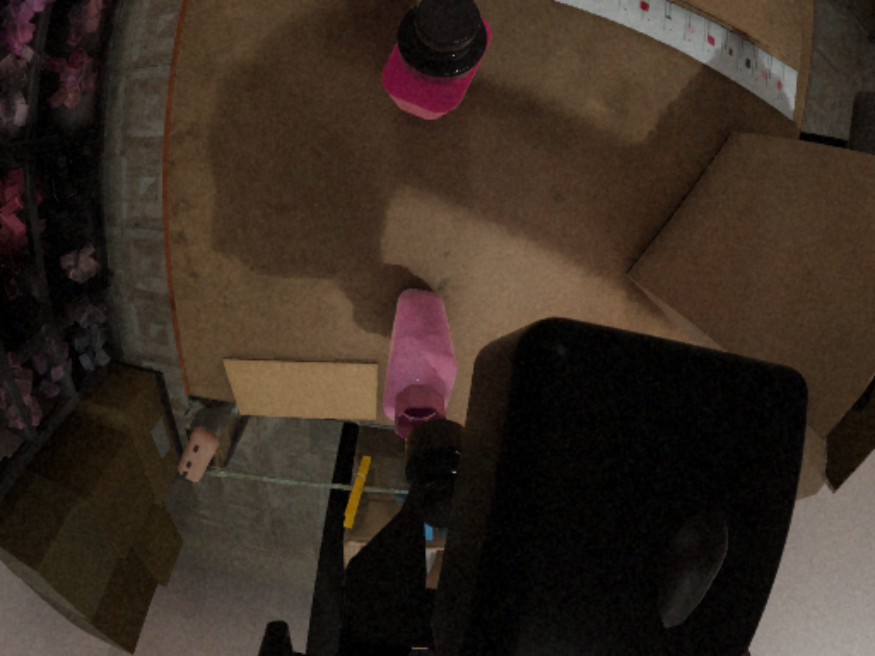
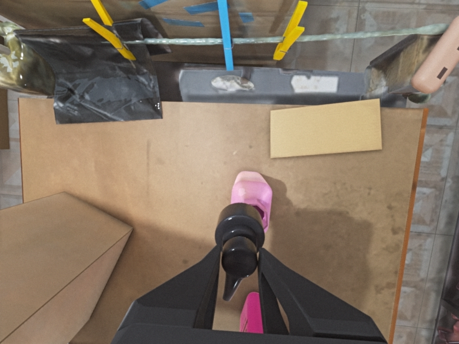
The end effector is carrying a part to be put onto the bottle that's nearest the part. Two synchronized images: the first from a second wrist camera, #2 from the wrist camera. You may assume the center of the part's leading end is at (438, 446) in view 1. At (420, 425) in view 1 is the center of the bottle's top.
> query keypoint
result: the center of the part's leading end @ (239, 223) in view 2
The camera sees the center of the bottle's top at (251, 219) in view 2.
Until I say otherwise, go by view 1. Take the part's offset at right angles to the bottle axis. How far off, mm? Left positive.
-9.4 mm
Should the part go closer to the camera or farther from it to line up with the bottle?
Closer
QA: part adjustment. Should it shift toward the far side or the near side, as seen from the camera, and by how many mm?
Near side, 3.2 mm
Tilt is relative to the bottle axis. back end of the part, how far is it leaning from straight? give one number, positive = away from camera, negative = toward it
-7°
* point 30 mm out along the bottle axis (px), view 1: (421, 466)
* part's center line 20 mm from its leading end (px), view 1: (441, 471)
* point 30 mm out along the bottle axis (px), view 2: (253, 233)
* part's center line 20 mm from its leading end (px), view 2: (239, 236)
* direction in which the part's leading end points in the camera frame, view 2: [0.05, -0.24, 0.97]
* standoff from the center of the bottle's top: 13.8 mm
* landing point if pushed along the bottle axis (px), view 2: (240, 217)
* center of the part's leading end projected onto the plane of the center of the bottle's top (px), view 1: (437, 428)
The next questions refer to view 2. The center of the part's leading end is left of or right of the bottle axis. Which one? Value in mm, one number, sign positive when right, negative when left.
-9.7
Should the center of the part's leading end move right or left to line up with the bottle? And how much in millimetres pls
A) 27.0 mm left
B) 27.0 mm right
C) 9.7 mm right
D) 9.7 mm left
C
